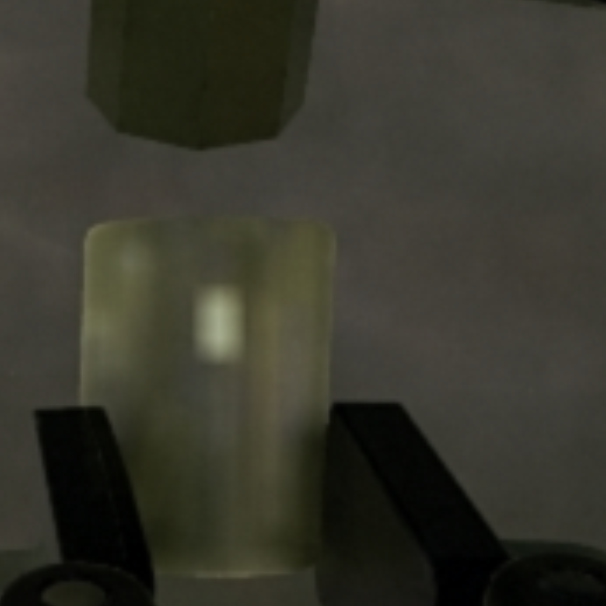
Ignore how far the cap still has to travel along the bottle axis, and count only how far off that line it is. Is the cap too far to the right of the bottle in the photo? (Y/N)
Y
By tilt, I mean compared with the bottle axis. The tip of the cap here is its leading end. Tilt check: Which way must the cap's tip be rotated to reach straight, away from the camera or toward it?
The tip must be rotated 34° toward the camera.
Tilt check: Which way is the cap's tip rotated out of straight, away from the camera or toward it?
The tip is rotated 34° away from the camera.
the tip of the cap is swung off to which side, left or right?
left
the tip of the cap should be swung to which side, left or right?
right
